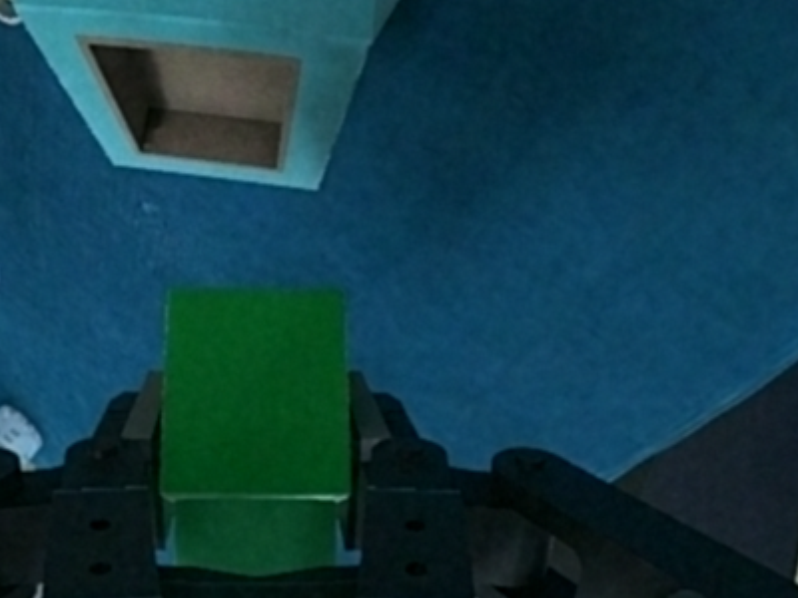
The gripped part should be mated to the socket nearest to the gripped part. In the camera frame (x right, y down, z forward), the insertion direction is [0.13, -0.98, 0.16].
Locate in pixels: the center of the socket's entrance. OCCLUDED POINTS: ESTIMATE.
(199, 117)
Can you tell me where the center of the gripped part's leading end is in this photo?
(255, 336)
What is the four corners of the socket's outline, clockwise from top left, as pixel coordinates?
(86, 43), (291, 64), (276, 169), (140, 152)
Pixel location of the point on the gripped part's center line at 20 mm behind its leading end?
(254, 430)
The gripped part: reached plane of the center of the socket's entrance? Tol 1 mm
no
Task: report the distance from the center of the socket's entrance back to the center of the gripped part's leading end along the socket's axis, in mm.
43
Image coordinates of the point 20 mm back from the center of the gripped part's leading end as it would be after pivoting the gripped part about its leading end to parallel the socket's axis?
(242, 430)
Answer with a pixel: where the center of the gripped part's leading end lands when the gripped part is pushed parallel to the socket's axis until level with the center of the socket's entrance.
(280, 143)
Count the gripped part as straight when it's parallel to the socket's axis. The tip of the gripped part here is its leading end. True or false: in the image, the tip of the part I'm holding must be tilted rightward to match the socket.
True
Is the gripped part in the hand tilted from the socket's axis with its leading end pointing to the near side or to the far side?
far side
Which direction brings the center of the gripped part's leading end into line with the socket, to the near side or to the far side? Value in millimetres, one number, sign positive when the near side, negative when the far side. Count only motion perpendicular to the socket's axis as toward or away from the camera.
10
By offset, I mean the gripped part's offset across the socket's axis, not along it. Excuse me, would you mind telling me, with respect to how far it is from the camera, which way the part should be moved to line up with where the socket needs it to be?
Nearer the camera
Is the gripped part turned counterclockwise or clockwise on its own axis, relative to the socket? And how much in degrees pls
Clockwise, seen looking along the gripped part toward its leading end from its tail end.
1° counterclockwise
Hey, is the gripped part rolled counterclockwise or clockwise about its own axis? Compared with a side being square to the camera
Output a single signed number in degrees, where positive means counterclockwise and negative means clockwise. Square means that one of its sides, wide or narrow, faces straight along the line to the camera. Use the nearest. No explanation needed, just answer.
0
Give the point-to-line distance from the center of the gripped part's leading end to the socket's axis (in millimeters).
21
